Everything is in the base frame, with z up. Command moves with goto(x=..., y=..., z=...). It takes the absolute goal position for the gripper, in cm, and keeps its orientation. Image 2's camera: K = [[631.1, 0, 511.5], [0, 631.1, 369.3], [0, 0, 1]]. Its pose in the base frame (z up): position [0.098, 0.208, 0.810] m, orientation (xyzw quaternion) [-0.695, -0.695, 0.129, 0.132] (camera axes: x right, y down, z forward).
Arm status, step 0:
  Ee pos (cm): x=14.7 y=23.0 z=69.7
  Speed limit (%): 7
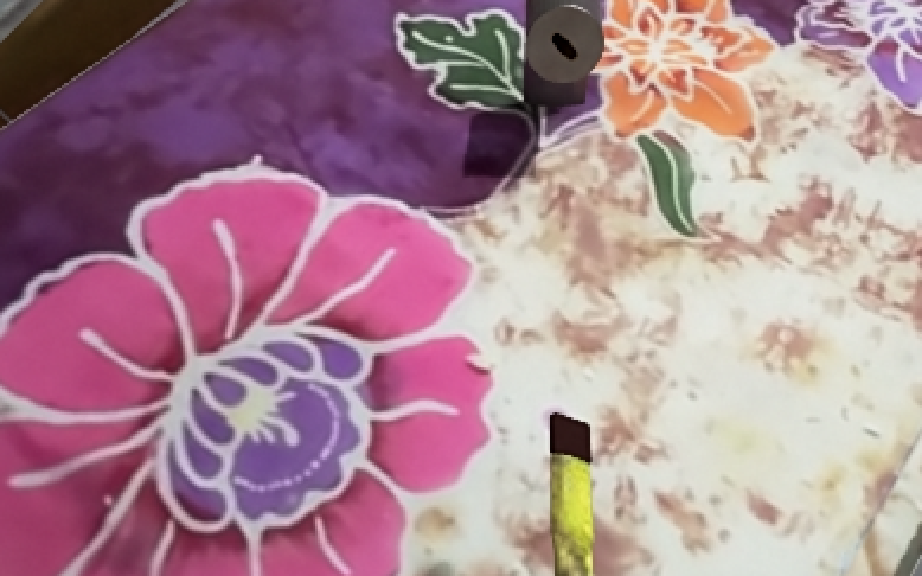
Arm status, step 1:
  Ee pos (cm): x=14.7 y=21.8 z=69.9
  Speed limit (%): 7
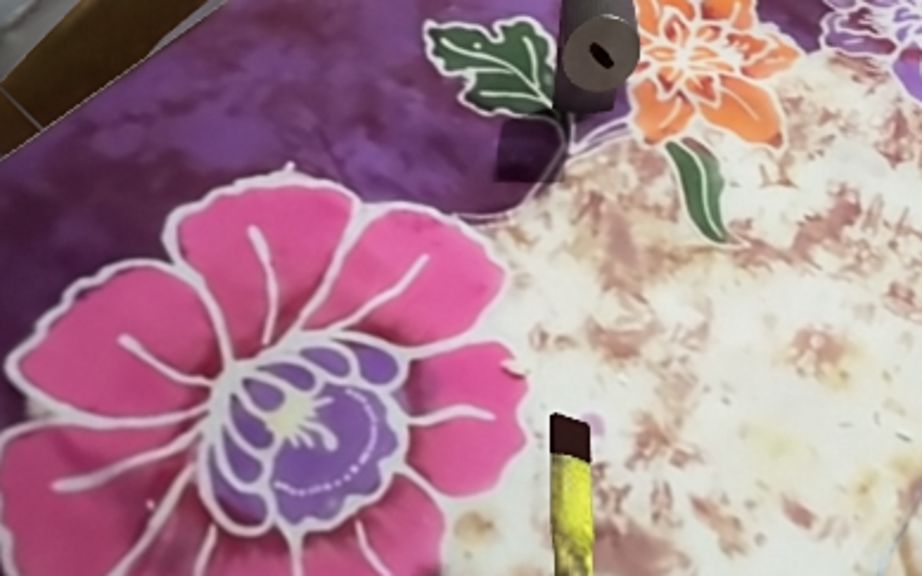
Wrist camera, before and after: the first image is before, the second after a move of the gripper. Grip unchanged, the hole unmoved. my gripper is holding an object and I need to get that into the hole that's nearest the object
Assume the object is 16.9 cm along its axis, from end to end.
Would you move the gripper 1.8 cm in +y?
goto(x=14.7, y=23.6, z=69.9)
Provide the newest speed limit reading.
7%
